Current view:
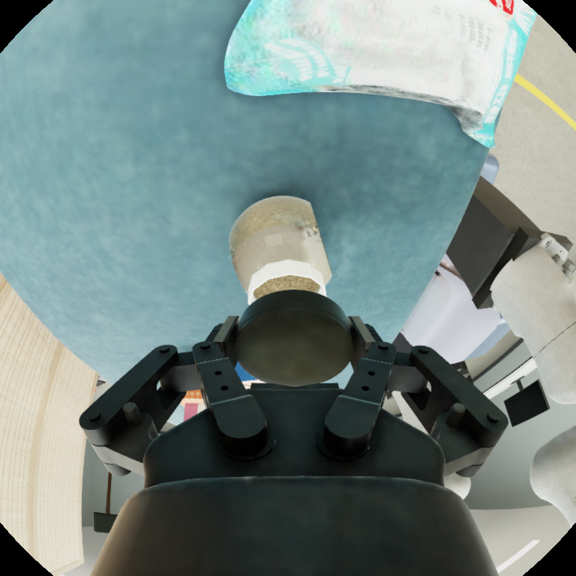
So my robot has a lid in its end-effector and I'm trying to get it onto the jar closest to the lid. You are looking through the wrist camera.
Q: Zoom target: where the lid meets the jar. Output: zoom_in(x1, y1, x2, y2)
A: zoom_in(200, 160, 410, 370)
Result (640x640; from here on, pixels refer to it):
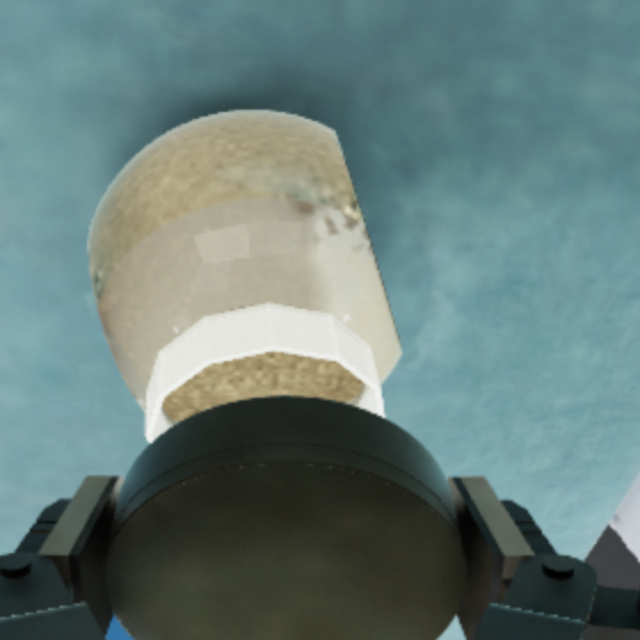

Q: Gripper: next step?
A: Tilt the lid's rear end 5° right and 13° away from the camera, pivoting on its leading end. Shift the lid 1.3 mm left and 17.9 mm away from the camera. Then slide it straight on.

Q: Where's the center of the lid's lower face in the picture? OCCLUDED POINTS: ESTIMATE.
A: [285, 530]

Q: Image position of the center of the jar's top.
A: [267, 432]

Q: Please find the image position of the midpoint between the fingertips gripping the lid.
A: [285, 524]

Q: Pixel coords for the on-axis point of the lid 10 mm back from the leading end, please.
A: [285, 569]

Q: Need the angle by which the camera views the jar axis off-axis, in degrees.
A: 52

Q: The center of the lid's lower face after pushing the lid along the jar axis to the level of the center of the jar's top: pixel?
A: [267, 382]

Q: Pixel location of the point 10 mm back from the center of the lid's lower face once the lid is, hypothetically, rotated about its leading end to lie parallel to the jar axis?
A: [290, 576]

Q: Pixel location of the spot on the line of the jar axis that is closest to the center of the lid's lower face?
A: [283, 574]
